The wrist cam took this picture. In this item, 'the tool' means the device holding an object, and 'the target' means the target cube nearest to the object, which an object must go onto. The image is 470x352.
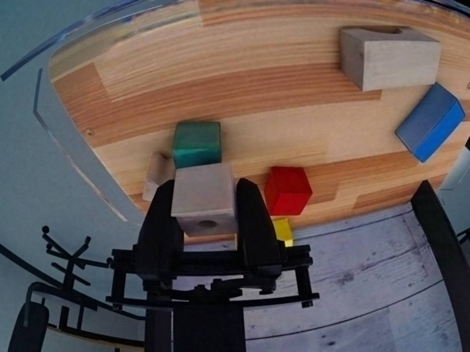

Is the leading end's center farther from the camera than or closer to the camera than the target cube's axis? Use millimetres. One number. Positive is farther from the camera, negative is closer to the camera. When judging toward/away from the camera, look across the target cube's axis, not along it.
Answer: 0.6

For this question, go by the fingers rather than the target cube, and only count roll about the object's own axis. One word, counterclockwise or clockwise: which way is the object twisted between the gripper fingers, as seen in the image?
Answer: counterclockwise

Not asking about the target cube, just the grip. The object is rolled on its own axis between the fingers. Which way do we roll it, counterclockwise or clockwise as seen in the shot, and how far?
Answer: Clockwise, 9°

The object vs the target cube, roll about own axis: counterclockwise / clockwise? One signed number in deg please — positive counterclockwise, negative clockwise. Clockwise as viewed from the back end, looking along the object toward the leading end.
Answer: 10

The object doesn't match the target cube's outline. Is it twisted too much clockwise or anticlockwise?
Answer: anticlockwise

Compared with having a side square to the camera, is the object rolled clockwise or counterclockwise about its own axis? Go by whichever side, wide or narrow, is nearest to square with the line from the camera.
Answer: counterclockwise

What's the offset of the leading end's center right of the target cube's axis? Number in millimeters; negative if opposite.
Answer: 6.6

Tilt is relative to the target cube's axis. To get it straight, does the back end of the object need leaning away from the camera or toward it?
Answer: Toward the camera

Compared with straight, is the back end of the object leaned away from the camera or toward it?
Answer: Away from the camera
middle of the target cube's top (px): (197, 167)
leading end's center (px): (208, 180)
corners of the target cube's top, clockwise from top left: (170, 149), (221, 148), (221, 183), (177, 184)
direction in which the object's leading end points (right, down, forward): [-0.05, -0.80, 0.60]
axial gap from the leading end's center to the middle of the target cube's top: 9.6 mm
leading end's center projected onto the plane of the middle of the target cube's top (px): (208, 168)
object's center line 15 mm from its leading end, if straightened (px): (208, 200)
